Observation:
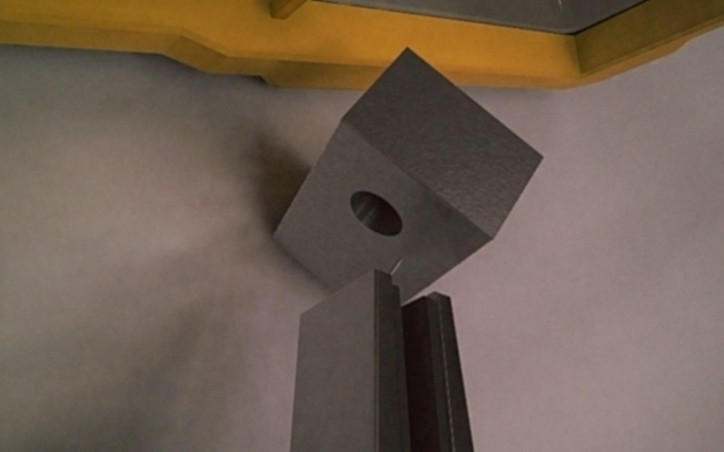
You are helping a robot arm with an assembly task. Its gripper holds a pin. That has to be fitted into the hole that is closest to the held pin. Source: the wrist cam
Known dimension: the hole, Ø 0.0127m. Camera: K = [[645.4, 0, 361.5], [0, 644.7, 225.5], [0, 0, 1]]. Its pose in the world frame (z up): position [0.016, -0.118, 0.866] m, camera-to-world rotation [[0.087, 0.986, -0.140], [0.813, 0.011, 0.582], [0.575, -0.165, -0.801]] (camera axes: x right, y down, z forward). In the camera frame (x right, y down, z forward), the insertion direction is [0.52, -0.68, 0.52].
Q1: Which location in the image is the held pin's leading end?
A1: (404, 255)
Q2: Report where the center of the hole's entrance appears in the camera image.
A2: (375, 214)
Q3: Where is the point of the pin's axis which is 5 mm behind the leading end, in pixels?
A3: (391, 272)
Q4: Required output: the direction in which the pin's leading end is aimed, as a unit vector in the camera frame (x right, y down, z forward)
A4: [0.55, -0.70, 0.45]
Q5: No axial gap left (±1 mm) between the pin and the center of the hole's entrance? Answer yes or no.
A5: yes
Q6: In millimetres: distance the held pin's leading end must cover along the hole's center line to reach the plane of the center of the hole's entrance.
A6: 0.4 mm
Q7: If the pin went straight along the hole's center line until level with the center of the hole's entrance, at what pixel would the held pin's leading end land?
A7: (405, 253)
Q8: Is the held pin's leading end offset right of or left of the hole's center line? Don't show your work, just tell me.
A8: right
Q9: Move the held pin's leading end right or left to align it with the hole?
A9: left
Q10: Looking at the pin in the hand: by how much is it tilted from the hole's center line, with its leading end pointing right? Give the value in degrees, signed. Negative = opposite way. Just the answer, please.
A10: 1
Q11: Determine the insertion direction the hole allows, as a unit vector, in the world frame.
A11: [-0.69, 0.72, 0.00]
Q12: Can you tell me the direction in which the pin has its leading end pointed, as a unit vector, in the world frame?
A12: [-0.71, 0.70, 0.07]
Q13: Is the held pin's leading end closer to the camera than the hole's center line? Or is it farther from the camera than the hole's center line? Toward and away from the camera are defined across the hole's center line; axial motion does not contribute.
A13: farther
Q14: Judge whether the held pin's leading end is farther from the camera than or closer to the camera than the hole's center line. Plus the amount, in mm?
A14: farther, 5.9 mm
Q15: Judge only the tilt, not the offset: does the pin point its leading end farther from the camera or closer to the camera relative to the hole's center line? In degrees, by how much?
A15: closer, 4 deg
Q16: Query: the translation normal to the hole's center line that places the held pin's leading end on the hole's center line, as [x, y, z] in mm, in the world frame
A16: [-8.2, -8.0, 1.5]
